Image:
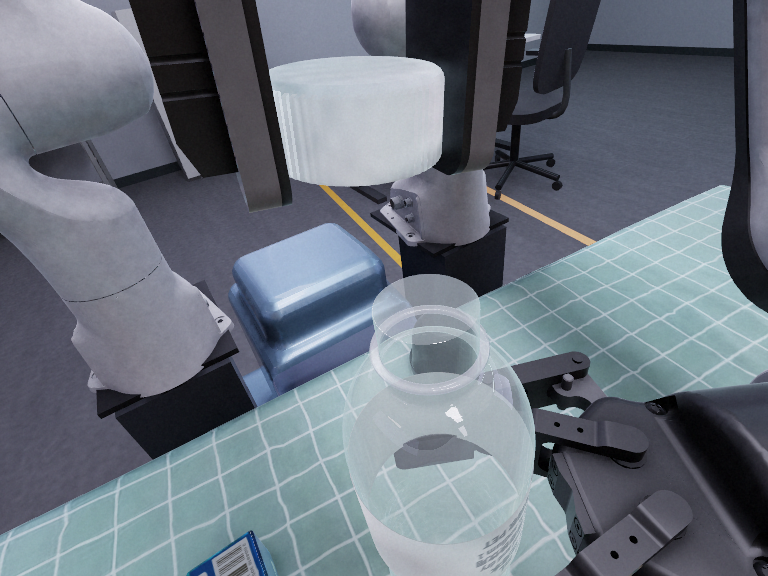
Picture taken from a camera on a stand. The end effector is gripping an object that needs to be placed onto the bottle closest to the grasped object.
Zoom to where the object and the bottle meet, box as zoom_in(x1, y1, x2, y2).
zoom_in(160, 50, 580, 470)
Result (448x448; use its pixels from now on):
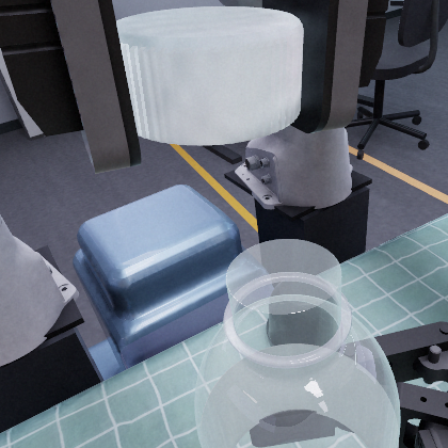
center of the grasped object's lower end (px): [210, 110]
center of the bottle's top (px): [282, 272]
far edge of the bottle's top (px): [276, 238]
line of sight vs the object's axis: 71°
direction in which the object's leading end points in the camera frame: [0.03, 0.79, 0.61]
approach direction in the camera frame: [0.12, 0.79, 0.60]
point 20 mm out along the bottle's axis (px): [276, 195]
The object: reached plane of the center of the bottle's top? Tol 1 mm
no
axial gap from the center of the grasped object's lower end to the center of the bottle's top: 38 mm
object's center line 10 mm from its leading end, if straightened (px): [200, 47]
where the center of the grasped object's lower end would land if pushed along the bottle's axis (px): [238, 278]
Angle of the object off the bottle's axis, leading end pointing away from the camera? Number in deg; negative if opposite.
0
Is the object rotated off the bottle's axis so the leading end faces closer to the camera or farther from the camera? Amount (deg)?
0°
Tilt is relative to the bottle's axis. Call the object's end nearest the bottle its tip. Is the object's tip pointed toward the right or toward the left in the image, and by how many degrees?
Toward the left, 6°
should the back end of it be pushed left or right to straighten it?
left
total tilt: 6°
